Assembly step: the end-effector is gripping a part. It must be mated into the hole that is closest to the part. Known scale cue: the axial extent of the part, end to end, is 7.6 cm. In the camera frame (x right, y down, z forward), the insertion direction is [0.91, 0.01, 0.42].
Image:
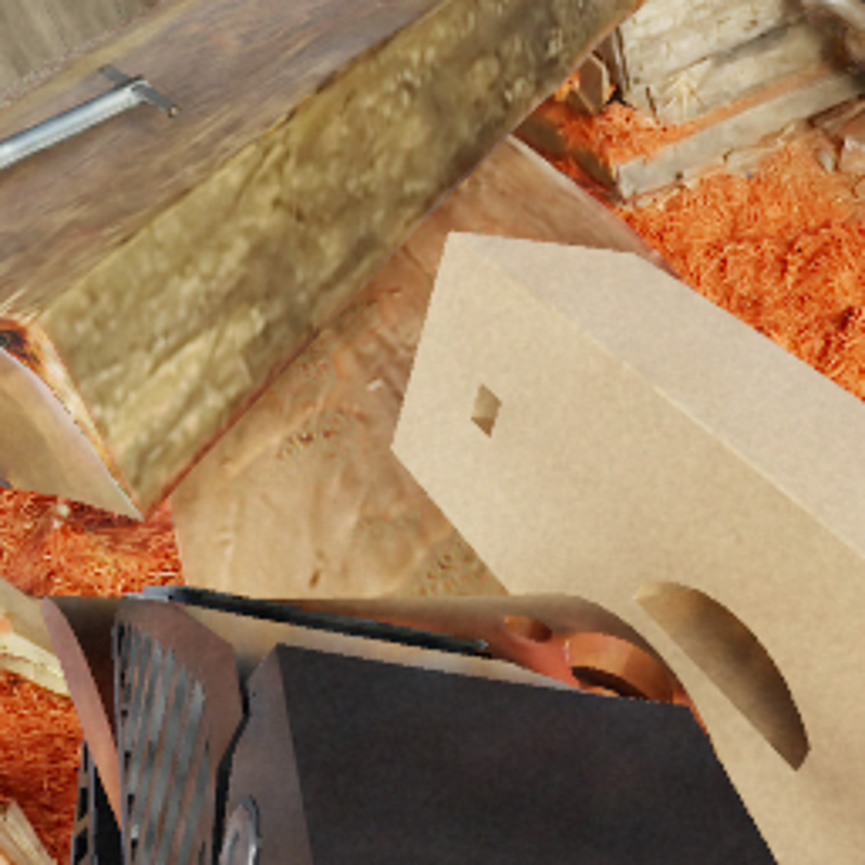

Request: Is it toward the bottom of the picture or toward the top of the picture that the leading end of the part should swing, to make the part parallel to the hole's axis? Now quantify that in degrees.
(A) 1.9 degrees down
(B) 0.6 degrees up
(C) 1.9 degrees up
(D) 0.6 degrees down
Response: C

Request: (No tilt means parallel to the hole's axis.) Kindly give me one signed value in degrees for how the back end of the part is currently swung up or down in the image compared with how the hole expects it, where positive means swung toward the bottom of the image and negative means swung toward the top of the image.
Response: -1.9°

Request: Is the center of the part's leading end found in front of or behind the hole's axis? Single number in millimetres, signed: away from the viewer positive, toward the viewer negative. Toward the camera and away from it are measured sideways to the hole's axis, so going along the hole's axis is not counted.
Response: +5.2

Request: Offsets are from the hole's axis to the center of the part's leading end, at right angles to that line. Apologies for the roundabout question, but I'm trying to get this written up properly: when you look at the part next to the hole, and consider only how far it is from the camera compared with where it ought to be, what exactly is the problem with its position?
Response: It's too far from the camera

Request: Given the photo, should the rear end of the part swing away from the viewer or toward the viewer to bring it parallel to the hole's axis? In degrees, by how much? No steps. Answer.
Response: 8.6 degrees away

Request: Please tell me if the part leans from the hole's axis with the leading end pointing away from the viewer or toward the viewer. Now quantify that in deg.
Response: 8.6 degrees away

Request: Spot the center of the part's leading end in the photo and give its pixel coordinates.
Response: (640, 660)

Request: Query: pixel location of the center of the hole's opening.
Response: (725, 650)

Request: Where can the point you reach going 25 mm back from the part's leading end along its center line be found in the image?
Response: (500, 674)

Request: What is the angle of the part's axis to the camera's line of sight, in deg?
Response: 40.5

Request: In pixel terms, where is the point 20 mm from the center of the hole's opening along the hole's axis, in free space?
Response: (612, 669)

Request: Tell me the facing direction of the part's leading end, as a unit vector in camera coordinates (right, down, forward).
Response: [0.84, 0.09, 0.54]

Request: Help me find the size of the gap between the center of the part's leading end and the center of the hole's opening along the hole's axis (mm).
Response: 10.8

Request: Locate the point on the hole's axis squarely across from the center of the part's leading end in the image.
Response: (667, 660)

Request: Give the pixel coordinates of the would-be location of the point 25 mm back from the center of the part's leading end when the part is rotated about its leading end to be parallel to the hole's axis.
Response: (482, 684)

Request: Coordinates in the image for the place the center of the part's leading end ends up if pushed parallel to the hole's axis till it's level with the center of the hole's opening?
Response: (698, 651)
